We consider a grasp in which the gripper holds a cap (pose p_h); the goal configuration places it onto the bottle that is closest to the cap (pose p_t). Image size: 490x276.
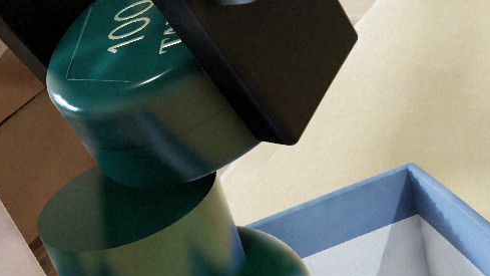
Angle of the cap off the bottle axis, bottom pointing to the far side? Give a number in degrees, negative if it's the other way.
8
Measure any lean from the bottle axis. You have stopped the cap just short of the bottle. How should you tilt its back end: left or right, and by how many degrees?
Right, 11°
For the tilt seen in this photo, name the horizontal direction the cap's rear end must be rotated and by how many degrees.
Right, 11°
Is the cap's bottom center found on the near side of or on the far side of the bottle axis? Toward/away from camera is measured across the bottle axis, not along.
far side
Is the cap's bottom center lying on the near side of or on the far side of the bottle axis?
far side
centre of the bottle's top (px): (125, 195)
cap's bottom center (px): (200, 104)
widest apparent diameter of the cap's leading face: 239 px
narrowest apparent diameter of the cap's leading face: 125 px
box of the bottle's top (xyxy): [36, 145, 215, 252]
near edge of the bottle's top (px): (137, 241)
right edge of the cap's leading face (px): (306, 44)
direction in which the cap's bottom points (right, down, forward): [0.44, 0.63, 0.64]
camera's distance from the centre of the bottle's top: 16.3 cm
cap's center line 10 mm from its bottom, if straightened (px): (182, 49)
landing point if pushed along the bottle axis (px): (212, 140)
